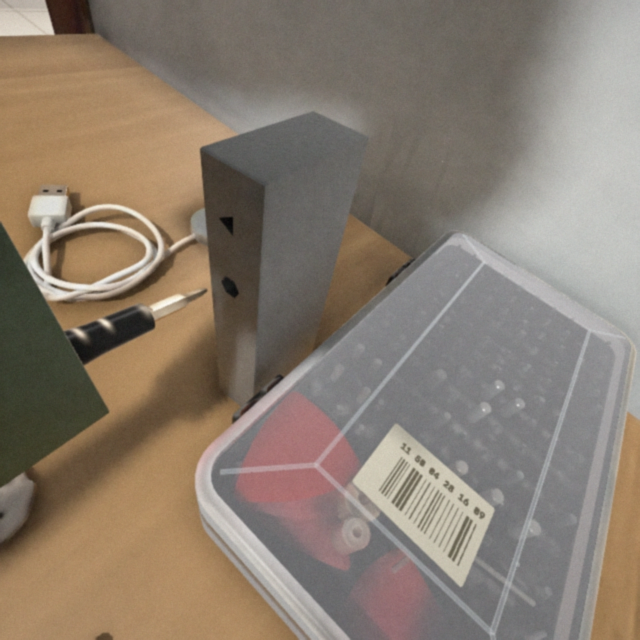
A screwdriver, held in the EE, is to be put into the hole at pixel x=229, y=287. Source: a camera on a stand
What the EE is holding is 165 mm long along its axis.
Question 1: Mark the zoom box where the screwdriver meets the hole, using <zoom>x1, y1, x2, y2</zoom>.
<zoom>100, 180, 280, 360</zoom>
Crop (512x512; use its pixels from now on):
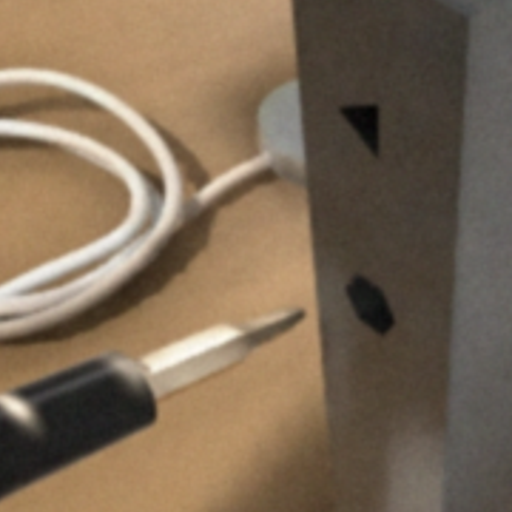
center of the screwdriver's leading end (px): (303, 312)
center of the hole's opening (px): (369, 304)
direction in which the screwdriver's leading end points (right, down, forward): [0.54, -0.41, 0.73]
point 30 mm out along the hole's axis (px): (77, 499)
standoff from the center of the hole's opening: 2.6 mm
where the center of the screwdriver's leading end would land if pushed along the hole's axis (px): (323, 299)
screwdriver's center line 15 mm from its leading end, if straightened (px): (170, 397)
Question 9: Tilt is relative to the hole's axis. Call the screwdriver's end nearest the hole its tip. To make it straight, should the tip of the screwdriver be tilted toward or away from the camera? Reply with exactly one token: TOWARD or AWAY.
TOWARD
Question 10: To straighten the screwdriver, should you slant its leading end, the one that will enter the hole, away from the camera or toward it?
toward
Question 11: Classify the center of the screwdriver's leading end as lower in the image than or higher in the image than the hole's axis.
higher
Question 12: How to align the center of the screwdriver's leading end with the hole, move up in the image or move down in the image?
down
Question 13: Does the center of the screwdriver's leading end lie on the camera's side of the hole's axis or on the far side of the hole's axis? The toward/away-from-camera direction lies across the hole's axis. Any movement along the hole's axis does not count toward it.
far side
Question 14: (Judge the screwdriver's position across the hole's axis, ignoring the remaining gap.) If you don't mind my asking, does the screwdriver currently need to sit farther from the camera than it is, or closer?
closer
